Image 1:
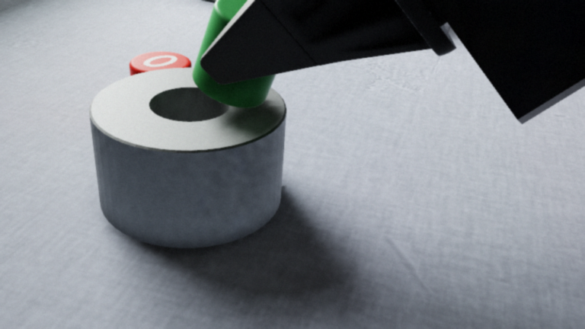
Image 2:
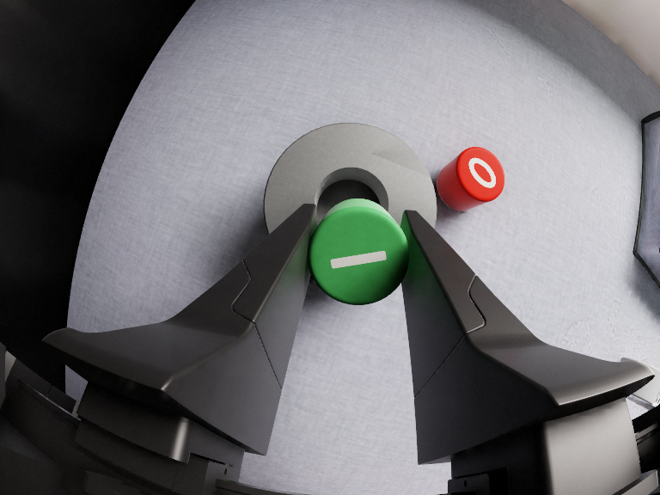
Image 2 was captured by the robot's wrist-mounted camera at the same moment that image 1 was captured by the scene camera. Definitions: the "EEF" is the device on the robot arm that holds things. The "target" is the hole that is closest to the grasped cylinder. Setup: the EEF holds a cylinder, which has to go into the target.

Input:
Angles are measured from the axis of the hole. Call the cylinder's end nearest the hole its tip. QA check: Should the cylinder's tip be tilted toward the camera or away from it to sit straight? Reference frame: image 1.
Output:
The tip should be tilted 6° toward the camera.
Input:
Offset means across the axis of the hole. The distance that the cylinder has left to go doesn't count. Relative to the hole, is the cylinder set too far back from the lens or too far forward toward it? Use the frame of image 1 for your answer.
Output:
Too far back from the lens, 0.7 mm.
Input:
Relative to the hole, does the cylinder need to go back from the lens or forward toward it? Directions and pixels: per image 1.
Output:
Forward toward the lens, 0.7 mm.
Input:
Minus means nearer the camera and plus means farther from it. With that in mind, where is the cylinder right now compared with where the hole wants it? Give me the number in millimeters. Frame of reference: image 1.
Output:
+0.7 mm
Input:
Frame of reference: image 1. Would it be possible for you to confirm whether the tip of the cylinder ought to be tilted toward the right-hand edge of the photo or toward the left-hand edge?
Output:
It ought to be tilted toward the right-hand edge.
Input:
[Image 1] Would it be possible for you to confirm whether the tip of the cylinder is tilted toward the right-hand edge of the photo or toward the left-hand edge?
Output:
It is tilted toward the left-hand edge.
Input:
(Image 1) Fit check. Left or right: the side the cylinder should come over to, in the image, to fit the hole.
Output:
Left
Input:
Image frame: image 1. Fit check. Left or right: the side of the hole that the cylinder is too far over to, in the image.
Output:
Right
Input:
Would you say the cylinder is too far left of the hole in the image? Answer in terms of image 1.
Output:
No
